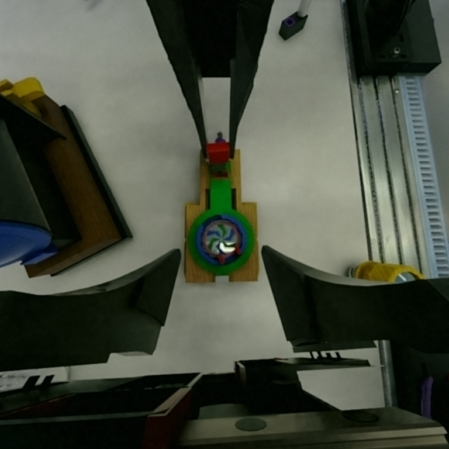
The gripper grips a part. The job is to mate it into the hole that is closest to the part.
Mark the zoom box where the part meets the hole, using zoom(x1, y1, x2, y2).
zoom(170, 90, 270, 190)
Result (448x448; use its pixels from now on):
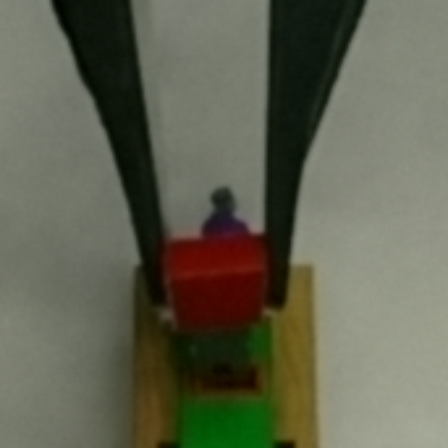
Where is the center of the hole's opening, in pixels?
(225, 379)
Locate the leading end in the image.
(222, 375)
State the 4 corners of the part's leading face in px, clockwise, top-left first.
(197, 372), (246, 367), (247, 378), (198, 383)
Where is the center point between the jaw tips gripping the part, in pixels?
(214, 289)
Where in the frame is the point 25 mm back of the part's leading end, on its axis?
(219, 326)
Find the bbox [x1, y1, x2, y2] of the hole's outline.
[196, 368, 255, 389]
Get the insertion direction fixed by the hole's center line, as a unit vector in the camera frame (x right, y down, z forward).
[-0.02, 0.11, 0.99]
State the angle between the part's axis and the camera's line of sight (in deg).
28
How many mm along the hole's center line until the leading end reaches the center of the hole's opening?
2.2 mm
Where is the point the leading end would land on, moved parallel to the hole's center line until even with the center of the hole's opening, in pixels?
(222, 378)
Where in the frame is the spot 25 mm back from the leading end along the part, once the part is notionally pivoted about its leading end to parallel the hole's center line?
(221, 330)
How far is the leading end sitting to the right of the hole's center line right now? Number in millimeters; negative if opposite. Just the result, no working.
-0.9
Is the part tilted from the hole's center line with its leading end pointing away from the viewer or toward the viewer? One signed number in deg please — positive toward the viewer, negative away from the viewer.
+2
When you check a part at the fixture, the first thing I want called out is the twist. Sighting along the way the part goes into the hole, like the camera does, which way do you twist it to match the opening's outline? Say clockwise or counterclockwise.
clockwise
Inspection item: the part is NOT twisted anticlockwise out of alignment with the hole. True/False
False
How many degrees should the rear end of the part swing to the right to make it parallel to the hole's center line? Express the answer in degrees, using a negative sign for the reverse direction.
+1
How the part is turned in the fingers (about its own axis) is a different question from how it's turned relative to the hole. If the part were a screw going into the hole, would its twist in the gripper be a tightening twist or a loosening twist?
It would be a loosening twist of 5 degrees.
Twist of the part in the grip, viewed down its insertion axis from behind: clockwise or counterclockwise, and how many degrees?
Counterclockwise 5°
